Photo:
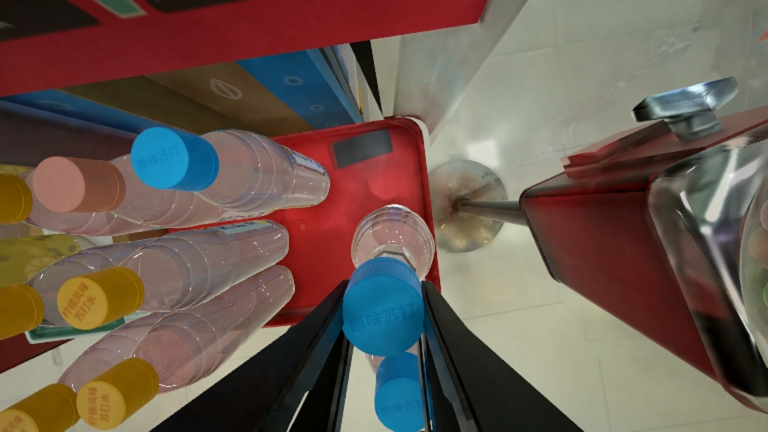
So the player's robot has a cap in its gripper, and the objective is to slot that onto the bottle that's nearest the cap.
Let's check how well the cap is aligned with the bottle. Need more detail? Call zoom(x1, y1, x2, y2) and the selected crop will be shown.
zoom(300, 220, 450, 370)
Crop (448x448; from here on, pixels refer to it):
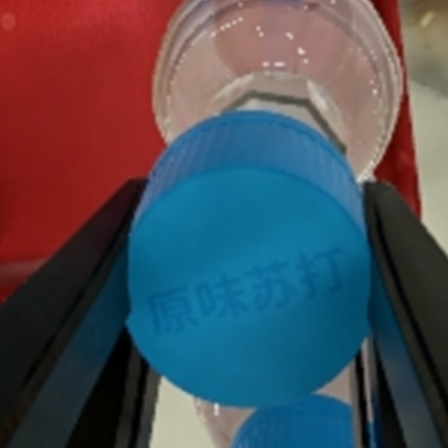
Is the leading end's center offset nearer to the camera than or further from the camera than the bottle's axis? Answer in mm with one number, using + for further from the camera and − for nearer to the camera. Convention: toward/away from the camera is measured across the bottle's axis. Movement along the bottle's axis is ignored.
2
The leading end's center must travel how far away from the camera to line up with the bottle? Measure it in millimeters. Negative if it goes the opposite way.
-2
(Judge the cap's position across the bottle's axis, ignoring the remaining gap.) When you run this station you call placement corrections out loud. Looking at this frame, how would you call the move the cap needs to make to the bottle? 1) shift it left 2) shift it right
2
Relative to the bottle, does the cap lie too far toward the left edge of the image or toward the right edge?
It lies too far toward the left edge.
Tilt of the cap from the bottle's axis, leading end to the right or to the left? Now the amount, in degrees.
left, 1°
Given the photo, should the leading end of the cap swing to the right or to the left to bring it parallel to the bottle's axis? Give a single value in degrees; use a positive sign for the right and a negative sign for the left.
1
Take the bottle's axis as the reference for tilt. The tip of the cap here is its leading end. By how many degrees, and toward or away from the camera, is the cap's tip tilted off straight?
2 degrees, toward the camera.
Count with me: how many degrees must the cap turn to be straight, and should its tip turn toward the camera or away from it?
2 degrees, away from the camera.
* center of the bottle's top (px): (268, 166)
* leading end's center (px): (252, 217)
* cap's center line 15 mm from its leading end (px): (248, 272)
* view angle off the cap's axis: 25°
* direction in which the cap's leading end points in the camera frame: [0.03, -0.12, 0.99]
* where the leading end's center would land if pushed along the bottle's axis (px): (257, 180)
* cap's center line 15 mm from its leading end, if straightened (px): (245, 267)
